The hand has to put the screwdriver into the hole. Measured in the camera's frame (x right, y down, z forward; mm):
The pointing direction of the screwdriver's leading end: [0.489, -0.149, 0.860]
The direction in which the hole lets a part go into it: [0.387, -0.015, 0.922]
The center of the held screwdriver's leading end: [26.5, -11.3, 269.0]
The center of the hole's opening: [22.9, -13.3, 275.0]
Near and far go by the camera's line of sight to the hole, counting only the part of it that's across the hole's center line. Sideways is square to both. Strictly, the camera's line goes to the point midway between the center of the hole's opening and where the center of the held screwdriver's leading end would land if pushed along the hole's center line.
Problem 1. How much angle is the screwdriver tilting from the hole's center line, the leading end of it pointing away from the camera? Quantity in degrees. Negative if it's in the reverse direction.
-6
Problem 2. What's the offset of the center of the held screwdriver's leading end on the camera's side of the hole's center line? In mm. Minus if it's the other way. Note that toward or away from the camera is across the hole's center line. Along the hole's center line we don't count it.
5.8
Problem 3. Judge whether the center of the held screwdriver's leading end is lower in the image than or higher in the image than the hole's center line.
Lower
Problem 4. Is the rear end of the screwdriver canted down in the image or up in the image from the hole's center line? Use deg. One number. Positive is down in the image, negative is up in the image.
8
